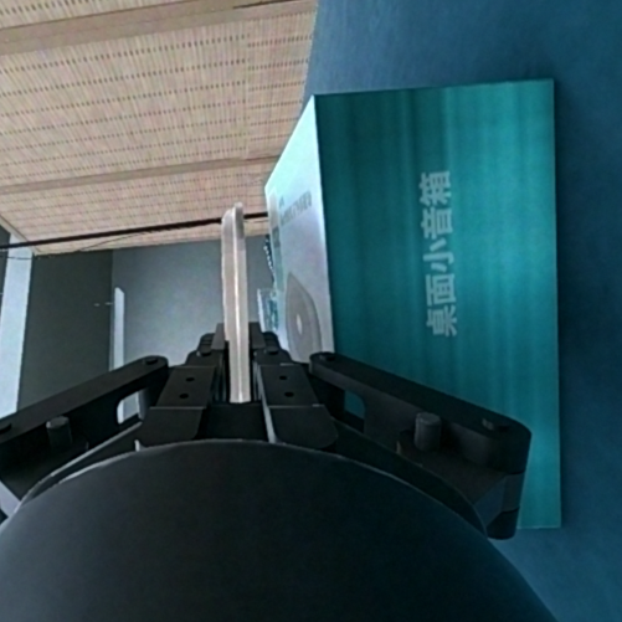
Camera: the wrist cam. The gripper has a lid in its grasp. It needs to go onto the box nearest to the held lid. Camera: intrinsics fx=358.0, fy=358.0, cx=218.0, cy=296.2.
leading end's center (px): (244, 306)
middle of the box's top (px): (292, 300)
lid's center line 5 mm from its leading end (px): (236, 306)
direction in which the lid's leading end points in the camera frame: [1.00, -0.04, -0.06]
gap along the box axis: 0.0291 m
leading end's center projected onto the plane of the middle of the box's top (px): (289, 301)
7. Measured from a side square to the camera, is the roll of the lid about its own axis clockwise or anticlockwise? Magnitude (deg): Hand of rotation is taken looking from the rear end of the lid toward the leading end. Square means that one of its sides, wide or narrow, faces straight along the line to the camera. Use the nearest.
clockwise, 17 degrees
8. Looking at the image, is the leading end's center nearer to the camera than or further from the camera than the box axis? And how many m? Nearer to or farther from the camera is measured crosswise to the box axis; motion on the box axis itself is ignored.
Hard to tell from this view: probably between 0.0010 m further and 0.0200 m further. I'd look again from closer, or from another side.
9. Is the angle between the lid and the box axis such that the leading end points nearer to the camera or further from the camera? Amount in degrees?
nearer, 1 degree
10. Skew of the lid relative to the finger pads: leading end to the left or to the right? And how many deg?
right, 89 degrees
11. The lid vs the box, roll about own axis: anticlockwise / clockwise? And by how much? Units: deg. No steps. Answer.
clockwise, 9 degrees
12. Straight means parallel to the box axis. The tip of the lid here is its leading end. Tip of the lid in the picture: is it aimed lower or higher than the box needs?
lower
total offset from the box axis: 0.0134 m
